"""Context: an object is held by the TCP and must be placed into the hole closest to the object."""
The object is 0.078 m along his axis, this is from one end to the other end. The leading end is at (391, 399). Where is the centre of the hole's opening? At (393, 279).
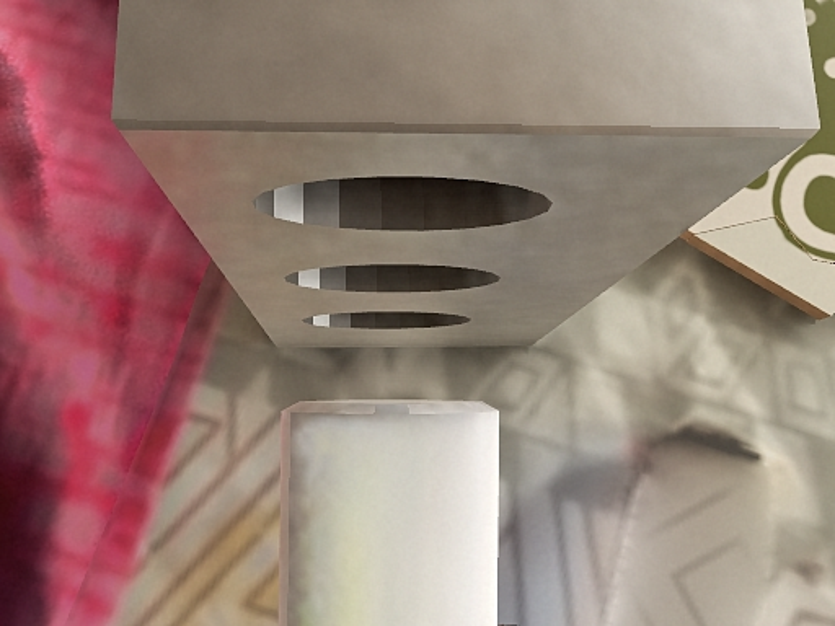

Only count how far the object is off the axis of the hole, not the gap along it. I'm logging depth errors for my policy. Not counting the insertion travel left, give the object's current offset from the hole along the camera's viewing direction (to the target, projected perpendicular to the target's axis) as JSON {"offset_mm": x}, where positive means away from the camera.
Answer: {"offset_mm": -2.4}
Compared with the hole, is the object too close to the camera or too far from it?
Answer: Too close
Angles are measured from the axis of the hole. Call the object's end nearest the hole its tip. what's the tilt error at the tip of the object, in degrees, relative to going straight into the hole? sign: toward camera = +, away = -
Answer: +10.3°
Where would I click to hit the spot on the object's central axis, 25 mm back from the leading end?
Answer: (389, 616)
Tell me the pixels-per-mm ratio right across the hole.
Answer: 8.1
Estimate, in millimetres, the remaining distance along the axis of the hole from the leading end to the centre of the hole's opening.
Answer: 15.0 mm
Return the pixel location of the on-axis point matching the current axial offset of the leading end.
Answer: (395, 401)
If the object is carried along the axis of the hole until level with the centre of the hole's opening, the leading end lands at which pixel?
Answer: (390, 274)
